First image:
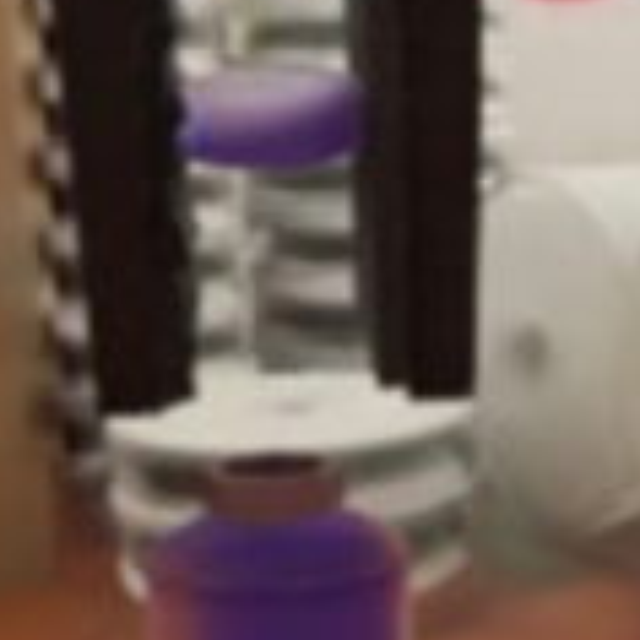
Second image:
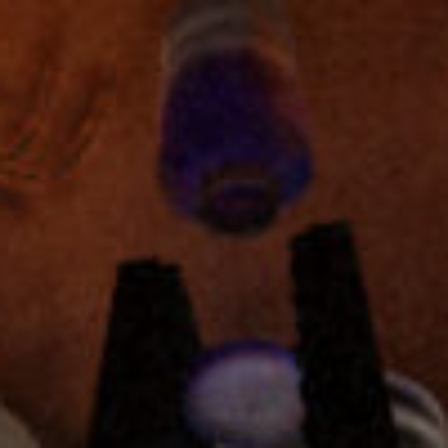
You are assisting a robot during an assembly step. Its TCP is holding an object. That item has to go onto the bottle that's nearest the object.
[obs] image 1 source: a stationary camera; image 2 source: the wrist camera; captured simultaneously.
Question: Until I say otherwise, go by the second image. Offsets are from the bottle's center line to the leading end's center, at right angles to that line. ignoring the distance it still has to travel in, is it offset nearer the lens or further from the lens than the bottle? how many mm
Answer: further from the lens, 6.5 mm
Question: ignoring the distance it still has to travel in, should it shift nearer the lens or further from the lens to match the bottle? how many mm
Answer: nearer the lens, 6.5 mm
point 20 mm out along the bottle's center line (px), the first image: x=262, y=257
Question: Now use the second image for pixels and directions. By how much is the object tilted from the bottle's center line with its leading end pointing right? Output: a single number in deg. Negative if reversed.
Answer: 2
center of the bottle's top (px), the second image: x=238, y=209
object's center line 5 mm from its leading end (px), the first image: x=270, y=101
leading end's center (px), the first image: x=272, y=151
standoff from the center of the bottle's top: 29.7 mm
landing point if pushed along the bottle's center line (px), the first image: x=288, y=449
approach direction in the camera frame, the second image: [-0.04, -0.53, 0.85]
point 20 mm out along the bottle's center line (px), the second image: x=245, y=300
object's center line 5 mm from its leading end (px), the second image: x=247, y=401
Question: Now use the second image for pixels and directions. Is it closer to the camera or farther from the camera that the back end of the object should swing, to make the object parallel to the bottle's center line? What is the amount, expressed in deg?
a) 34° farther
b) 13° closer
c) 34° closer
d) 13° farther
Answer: d
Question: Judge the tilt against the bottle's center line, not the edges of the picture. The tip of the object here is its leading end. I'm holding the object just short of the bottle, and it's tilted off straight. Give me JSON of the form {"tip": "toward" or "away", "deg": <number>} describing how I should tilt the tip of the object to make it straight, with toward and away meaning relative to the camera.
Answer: {"tip": "toward", "deg": 13}
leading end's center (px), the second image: x=247, y=380
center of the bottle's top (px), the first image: x=273, y=465
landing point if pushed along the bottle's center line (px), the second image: x=236, y=240
